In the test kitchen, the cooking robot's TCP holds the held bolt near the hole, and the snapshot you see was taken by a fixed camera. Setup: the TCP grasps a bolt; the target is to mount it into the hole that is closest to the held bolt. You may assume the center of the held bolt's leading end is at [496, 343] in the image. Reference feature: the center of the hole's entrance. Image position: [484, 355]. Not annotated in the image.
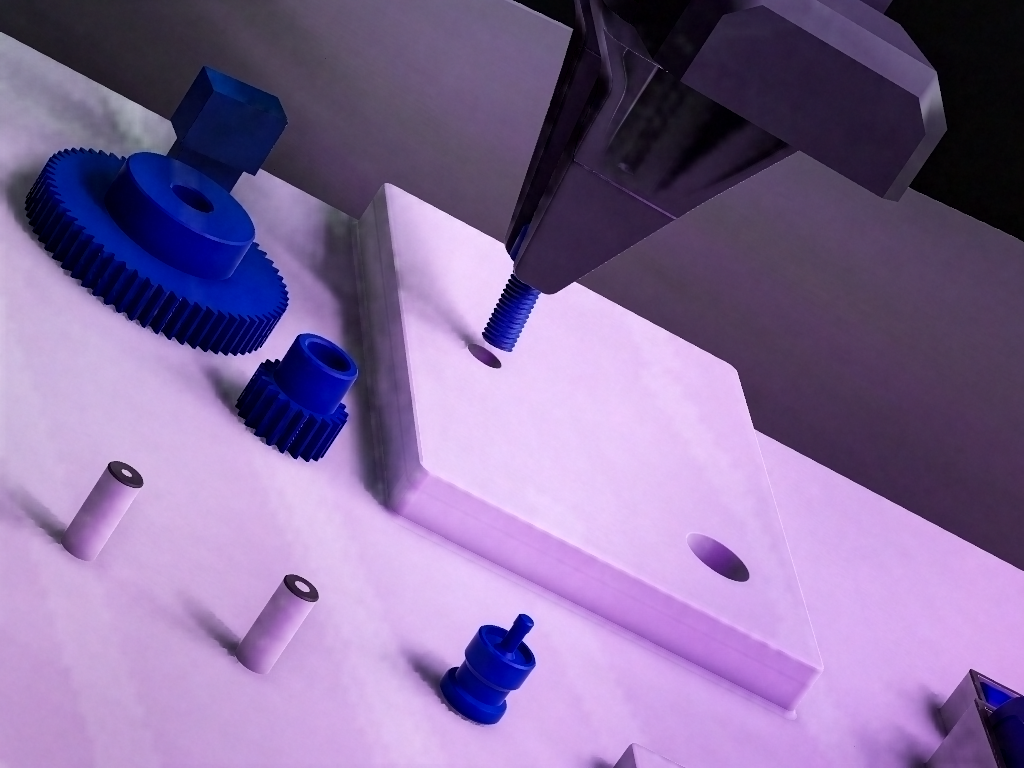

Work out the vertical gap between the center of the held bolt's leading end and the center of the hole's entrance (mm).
4.0 mm
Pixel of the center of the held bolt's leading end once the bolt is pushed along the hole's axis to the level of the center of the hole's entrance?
[487, 356]
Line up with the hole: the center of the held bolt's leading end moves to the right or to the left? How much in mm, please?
Left, 0.6 mm
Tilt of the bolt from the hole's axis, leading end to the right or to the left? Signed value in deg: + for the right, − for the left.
7
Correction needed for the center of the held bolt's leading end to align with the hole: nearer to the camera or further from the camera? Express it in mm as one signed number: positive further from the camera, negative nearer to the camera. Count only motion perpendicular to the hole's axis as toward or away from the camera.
-0.4
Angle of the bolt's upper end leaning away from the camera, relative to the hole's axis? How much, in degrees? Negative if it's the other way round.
3
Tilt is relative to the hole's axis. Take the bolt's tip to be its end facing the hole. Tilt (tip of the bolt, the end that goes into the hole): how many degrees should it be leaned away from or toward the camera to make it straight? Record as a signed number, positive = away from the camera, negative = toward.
3°
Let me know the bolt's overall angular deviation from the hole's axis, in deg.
8°
